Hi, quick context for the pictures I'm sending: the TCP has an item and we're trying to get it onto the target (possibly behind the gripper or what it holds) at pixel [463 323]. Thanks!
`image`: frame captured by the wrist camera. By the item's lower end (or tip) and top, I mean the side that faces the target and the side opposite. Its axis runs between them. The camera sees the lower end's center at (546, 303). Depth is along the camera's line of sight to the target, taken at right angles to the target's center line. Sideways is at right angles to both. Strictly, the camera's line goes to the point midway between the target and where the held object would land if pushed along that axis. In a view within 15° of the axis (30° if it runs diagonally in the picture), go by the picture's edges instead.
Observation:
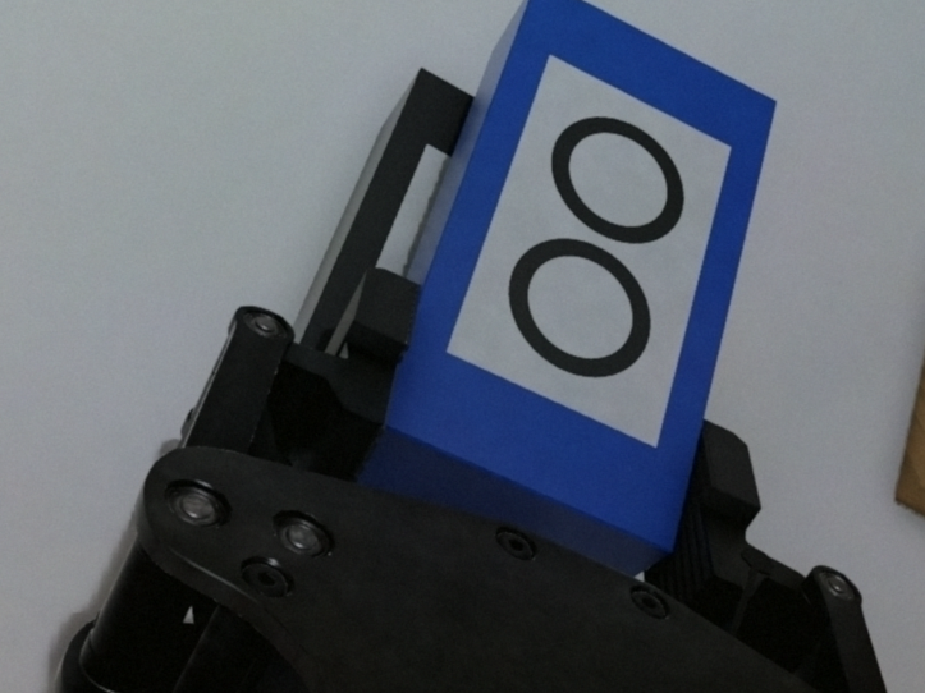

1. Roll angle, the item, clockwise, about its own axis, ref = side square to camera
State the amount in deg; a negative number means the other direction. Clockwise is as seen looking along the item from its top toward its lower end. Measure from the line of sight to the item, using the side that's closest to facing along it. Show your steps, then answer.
Across its lower end, its midline runs from (419, 243) to (668, 361)
Square to the camera, that would run from (439, 210) to (652, 395)
So it's rolled about 19° counterclockwise
=> -19

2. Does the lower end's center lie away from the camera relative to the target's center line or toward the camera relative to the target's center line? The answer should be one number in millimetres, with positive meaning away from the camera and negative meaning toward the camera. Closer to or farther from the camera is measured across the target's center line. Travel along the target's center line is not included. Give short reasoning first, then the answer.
Lower end at (546, 303), target at (463, 323)
Gap along the axis ≈ 7.3 mm
Pushed straight on, it lands at (526, 322)
Its miss has a component of 46.1 px away from the camera
Scale that way ≈ 5.17 px/mm
Offset = 46.1 / 5.17 = 8.9 mm
=> 8.9

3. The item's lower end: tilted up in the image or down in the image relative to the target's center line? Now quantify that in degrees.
down, 3 deg

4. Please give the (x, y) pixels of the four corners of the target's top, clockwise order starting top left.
(417, 61), (644, 185), (515, 622), (235, 498)

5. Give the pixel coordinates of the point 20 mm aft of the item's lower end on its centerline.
(600, 241)

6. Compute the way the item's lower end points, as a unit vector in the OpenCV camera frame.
[-0.37, 0.40, 0.84]
